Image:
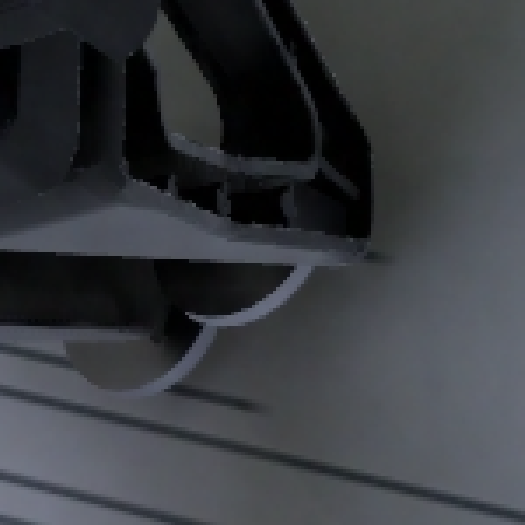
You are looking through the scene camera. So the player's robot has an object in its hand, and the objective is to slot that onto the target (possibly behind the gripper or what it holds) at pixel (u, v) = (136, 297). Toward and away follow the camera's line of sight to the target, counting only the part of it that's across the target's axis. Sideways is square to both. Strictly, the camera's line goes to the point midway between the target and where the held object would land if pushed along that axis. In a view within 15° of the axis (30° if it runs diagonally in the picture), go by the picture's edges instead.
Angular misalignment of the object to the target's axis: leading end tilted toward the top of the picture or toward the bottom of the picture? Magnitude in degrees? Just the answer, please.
down, 6°
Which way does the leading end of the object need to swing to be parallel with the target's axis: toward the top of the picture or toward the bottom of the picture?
up
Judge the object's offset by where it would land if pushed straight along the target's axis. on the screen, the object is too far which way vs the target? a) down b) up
b
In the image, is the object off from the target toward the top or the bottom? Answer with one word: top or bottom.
top
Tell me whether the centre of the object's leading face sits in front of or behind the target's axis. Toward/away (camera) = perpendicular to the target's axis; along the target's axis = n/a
in front
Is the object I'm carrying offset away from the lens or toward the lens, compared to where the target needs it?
It's offset toward the lens.
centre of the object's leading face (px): (251, 238)
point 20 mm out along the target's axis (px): (12, 237)
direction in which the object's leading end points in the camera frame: [0.57, 0.39, 0.72]
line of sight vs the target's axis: 43°
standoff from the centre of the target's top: 1 mm
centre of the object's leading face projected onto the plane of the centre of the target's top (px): (257, 241)
